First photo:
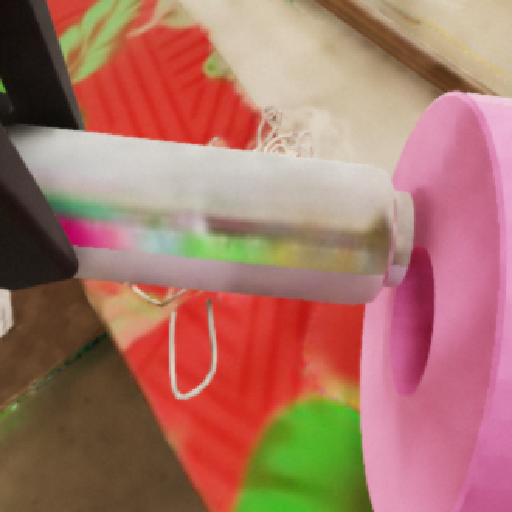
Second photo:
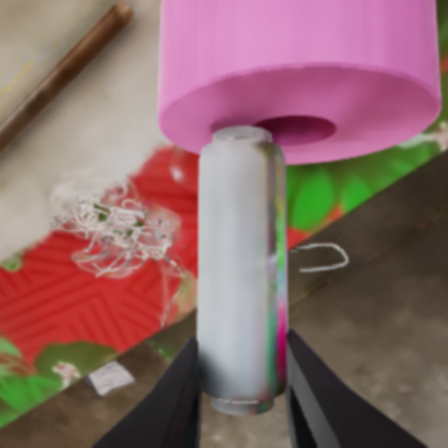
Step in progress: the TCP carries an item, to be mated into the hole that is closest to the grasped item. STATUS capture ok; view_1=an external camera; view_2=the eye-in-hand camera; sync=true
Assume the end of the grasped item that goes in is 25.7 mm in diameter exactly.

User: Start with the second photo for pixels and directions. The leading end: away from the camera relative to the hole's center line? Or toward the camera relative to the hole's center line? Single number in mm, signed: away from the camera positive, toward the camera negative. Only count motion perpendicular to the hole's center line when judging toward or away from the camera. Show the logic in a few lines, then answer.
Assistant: The second photo: leading end at [242, 136], hole at [290, 132]
The first photo: leading end at [400, 240], hole at [410, 321]
Let g be the gap along the axis, d the offset away from the second photo's camera, and s the offset to the right in the second photo
s ≈ -14.7 mm
In the second photo it looks 0.4 mm out along the axis: 0.95 g + 0.32 d + 0.02 s = 0.4
In the first photo it looks -14.9 mm across the axis (down is positive): 0.52 d + 0.85 s = -14.9
Solving: g = 2.3 mm, d = -4.6 mm
So: -4.6
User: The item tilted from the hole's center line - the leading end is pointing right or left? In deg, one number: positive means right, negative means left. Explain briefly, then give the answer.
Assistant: Leading end at [242, 136]
50 mm back along its center line: [242, 305]
If it were straight, that would be at [241, 305]
The difference has a component of 1.0 px right
At about 3.48 px/mm, that's 1.0 / 3.48 = 0.3 mm
Its tail end leans asin(0.3 / 50) = 0° that way
So: 0
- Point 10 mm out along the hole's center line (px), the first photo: [356, 315]
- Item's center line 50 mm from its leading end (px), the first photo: [127, 210]
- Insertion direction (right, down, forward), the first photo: [0.99, 0.10, 0.12]
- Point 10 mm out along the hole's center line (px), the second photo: [290, 164]
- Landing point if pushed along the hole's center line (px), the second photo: [242, 128]
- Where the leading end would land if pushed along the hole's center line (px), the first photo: [412, 241]
